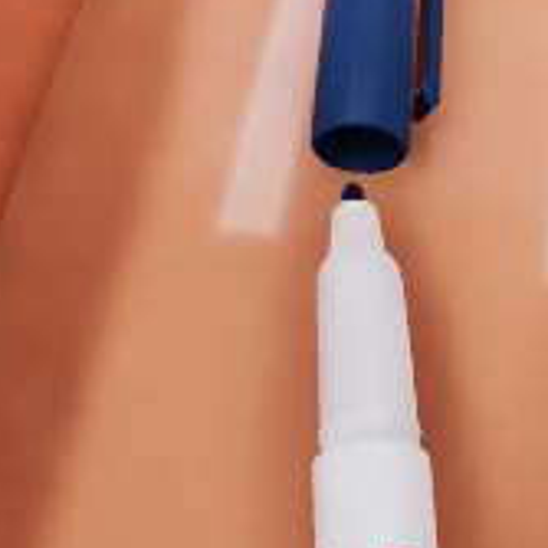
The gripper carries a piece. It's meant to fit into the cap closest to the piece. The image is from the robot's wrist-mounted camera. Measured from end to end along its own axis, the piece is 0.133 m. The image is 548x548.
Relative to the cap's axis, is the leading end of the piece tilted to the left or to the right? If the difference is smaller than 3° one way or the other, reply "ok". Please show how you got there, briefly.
Leading end at (352, 183)
30 mm back along its center line: (369, 437)
If it were straight, that would be at (325, 465)
The difference has a component of 39.9 px to the right
At about 11.27 px/mm, that's 39.9 / 11.27 = 3.5 mm
Its back end leans asin(3.5 / 30) = 7° that way, so its leading end points to the left
Answer: Left

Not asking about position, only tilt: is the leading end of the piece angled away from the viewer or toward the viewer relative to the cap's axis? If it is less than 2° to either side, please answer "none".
Away

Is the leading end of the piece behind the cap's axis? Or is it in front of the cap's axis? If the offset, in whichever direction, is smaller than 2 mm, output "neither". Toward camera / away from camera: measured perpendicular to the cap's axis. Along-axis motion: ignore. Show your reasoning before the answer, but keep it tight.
Leading end at (352, 183), cap at (359, 149)
Gap along the axis ≈ 7.3 mm
Pushed straight in, it lands at (357, 126)
Its miss has a component of 23.3 px toward the viewer
Scale that way ≈ 4.94 px/mm
Offset = 23.3 / 4.94 = 4.7 mm
Answer: In front

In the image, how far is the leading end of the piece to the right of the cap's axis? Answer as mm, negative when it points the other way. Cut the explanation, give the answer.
-0.5
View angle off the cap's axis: 57°
